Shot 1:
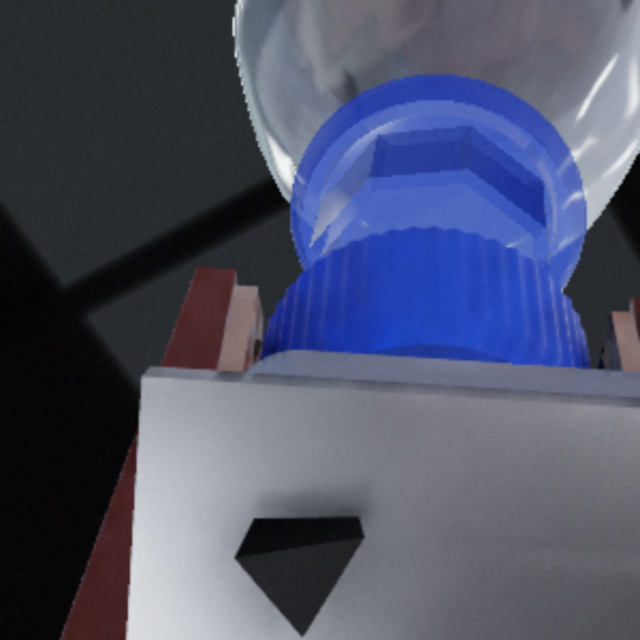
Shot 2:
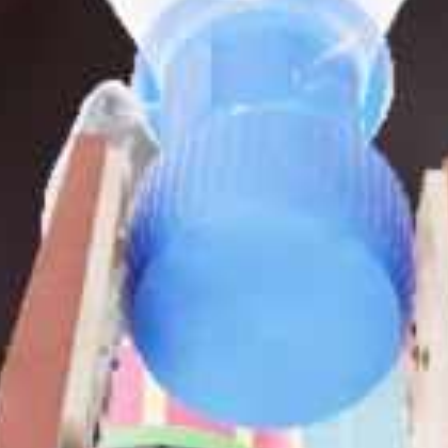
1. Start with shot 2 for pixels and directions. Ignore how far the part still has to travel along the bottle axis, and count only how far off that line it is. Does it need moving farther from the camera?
Yes.
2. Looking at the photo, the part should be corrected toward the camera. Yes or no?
No
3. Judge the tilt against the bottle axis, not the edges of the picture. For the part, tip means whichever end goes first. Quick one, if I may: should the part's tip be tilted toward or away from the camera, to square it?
Toward
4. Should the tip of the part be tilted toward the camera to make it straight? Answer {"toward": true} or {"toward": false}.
{"toward": true}
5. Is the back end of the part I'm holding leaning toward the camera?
Yes.
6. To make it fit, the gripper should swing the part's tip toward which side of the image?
Left
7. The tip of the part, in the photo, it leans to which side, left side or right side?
right
